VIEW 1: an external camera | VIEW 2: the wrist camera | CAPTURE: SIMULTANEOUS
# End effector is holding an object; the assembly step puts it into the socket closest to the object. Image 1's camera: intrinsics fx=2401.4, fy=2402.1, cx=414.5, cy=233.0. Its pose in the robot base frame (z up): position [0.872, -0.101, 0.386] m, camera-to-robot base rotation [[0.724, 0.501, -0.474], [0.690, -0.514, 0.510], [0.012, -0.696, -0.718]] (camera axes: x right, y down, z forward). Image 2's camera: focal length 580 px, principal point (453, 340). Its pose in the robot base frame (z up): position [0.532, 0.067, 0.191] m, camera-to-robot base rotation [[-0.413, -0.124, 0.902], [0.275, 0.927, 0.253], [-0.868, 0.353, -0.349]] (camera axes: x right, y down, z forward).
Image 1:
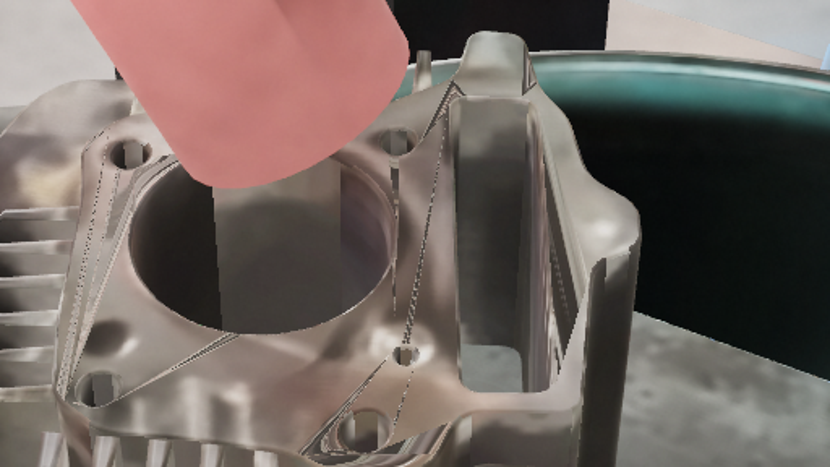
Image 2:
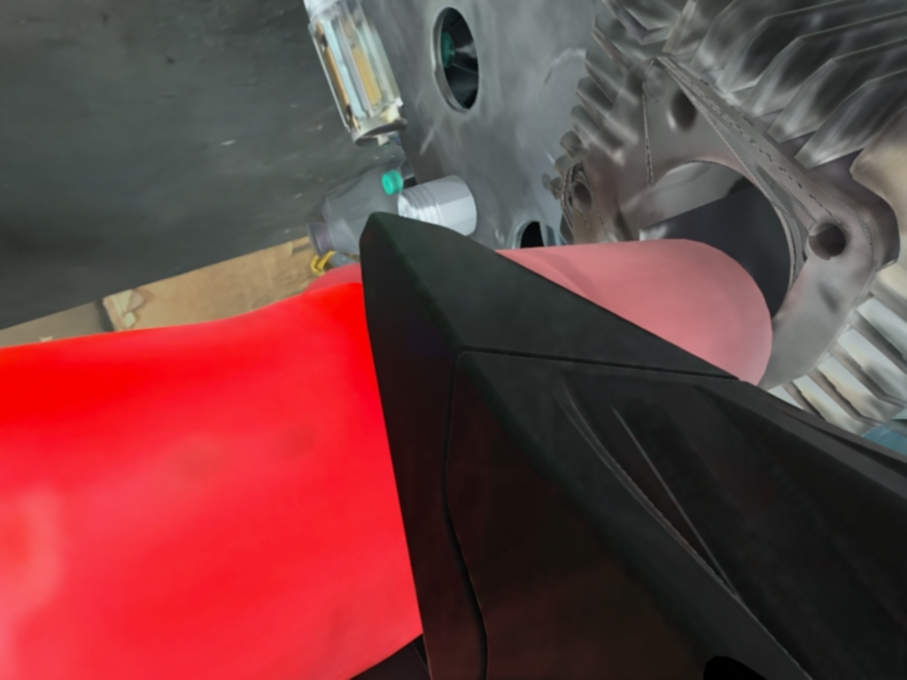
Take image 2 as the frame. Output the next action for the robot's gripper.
Tilt the object's back end 3° toward the bottom of the picture and 27° to the far side, pivoting on its leading end. Shift the object 14.7 mm toward the top of the picture. Then push it straight in.
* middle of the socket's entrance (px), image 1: (263, 234)
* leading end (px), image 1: (293, 99)
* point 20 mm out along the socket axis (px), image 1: (259, 155)
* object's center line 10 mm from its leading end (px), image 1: (267, 57)
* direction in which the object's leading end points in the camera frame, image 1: [0.43, 0.71, 0.56]
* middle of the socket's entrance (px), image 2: (703, 254)
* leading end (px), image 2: (669, 332)
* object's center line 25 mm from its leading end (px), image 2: (623, 350)
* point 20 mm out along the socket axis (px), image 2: (646, 278)
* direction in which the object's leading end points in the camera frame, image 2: [0.67, -0.16, 0.73]
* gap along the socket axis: 21.0 mm
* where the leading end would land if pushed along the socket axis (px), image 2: (728, 304)
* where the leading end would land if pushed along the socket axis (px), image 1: (296, 182)
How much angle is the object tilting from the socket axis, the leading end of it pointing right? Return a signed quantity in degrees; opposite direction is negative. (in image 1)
26
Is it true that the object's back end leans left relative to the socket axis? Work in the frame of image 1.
yes
